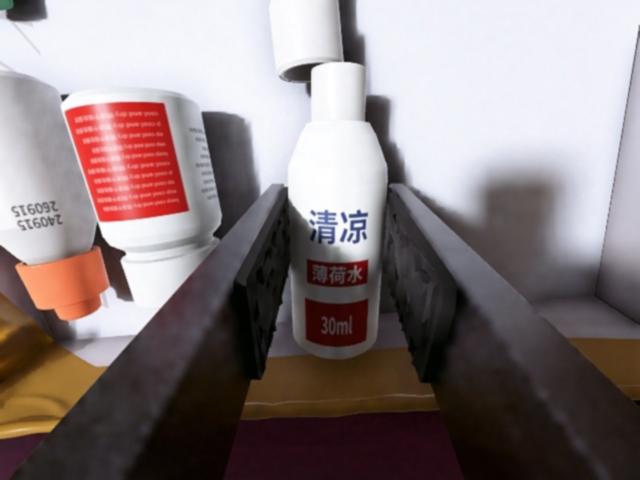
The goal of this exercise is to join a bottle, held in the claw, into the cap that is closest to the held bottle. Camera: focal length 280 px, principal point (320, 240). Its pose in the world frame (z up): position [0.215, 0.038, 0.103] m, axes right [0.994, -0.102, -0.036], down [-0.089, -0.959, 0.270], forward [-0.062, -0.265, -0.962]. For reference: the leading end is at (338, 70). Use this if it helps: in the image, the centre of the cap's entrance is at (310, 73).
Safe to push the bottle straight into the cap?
No. Tilt the bottle's back end 6 degrees to the right, pivoting on its leading end. Move the bottle 7.6 mm to the left and 4.6 mm further from the camera. Then guide it straight in.
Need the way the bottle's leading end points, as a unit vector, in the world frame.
[0.10, 0.99, 0.03]
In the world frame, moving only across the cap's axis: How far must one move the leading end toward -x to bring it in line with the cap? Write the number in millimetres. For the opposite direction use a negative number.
+7.6
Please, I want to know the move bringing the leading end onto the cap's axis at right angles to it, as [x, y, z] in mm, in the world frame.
[-7.6, 0.0, -4.6]
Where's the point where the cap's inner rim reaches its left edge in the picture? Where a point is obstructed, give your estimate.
(284, 76)
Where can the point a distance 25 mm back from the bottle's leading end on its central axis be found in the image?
(337, 169)
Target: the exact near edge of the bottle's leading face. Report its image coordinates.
(339, 61)
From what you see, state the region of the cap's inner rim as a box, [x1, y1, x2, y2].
[284, 63, 336, 81]
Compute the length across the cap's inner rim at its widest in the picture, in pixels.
53
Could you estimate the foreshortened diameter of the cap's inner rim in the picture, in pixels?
16
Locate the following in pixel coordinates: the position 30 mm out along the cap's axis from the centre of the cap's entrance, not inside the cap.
(321, 183)
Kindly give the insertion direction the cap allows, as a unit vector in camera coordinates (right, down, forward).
[-0.10, -0.96, -0.26]
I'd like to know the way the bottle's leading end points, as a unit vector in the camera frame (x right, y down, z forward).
[0.00, -0.96, -0.29]
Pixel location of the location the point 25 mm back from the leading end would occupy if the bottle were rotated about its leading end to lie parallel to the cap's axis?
(346, 168)
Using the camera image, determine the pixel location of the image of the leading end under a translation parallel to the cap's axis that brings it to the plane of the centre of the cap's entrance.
(338, 64)
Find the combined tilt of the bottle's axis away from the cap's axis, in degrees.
6
